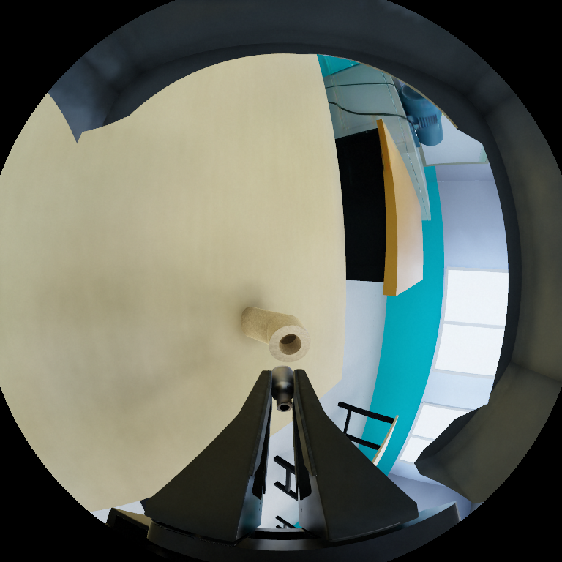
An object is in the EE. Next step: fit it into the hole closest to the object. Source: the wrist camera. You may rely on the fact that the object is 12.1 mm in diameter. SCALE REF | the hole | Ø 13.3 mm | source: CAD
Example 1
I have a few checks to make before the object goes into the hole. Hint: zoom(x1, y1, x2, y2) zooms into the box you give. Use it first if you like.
zoom(240, 300, 360, 420)
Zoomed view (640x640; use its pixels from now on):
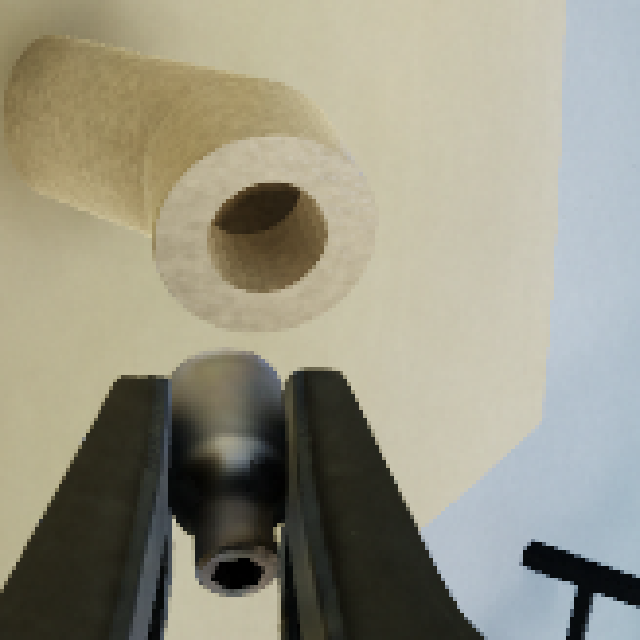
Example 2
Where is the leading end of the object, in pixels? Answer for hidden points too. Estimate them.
(222,391)
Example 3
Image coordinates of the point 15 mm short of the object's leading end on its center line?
(231,501)
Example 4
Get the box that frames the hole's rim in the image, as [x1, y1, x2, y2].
[206, 181, 327, 292]
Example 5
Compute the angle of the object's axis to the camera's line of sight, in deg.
42
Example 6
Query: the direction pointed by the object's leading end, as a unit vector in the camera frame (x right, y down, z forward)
[-0.05, -0.28, 0.96]
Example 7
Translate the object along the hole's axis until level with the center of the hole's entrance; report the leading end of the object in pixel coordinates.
(205,317)
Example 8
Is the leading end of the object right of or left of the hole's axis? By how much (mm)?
9 mm left
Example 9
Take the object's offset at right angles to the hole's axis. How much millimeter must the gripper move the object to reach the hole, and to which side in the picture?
9 mm to the right
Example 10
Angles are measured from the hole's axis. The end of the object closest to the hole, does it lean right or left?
It leans right.
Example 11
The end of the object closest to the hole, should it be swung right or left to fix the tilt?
It should be swung left.
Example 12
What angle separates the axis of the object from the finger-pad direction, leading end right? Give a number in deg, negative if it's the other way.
-4
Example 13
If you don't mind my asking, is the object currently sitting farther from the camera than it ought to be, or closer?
farther
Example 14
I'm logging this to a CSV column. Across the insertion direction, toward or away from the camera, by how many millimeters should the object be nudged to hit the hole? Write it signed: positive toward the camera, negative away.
8
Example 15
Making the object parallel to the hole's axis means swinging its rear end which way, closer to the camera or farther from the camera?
closer
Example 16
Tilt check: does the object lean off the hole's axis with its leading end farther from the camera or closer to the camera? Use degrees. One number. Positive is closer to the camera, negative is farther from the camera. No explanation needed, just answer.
6
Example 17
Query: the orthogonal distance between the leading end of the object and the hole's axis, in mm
11
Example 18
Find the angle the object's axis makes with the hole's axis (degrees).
8
